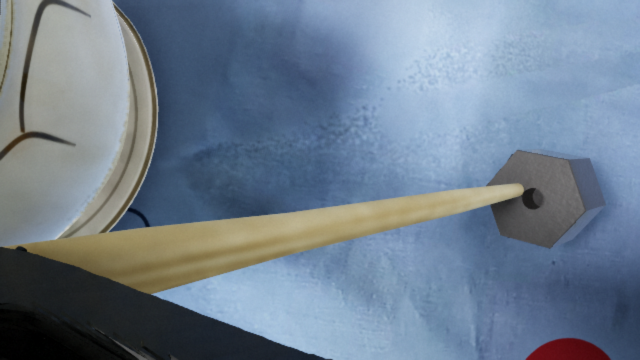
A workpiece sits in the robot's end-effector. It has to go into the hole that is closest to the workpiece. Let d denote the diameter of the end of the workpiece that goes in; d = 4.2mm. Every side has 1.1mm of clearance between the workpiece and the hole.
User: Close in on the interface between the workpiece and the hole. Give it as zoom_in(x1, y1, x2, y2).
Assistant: zoom_in(470, 160, 570, 260)
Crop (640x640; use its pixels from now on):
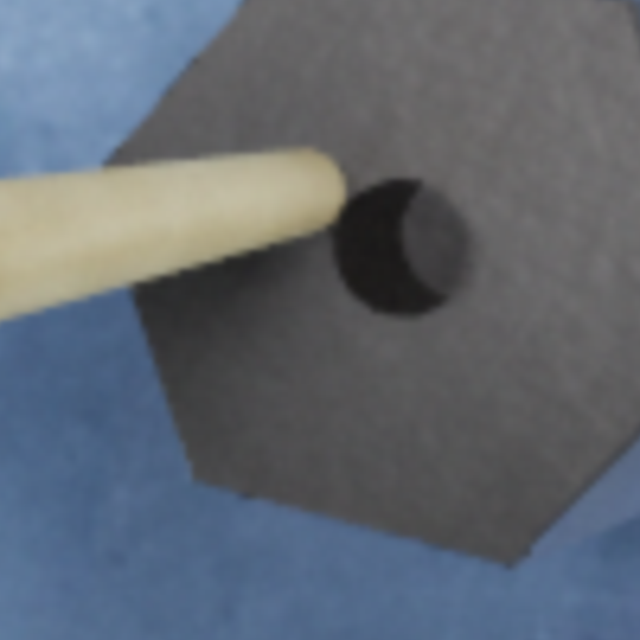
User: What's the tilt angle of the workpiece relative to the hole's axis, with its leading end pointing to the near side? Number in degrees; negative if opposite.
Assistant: -1.9
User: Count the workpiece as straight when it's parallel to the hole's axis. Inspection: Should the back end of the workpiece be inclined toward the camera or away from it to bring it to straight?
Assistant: The back end should be inclined 1.9° away from the camera.
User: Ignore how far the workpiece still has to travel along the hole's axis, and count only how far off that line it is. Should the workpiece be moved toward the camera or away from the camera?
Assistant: toward the camera
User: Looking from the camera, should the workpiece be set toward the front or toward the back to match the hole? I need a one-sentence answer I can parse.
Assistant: It should be set toward the front.
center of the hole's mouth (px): (401, 248)
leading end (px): (312, 189)
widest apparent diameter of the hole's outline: 139 px
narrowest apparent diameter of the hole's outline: 134 px
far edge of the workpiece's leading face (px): (272, 196)
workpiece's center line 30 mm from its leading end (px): (97, 230)
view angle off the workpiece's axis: 17.1°
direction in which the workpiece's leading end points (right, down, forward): [0.54, -0.05, 0.84]
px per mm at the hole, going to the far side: 21.1
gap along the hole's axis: 0.7 mm
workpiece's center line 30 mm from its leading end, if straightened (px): (73, 227)
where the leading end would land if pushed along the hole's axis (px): (317, 188)
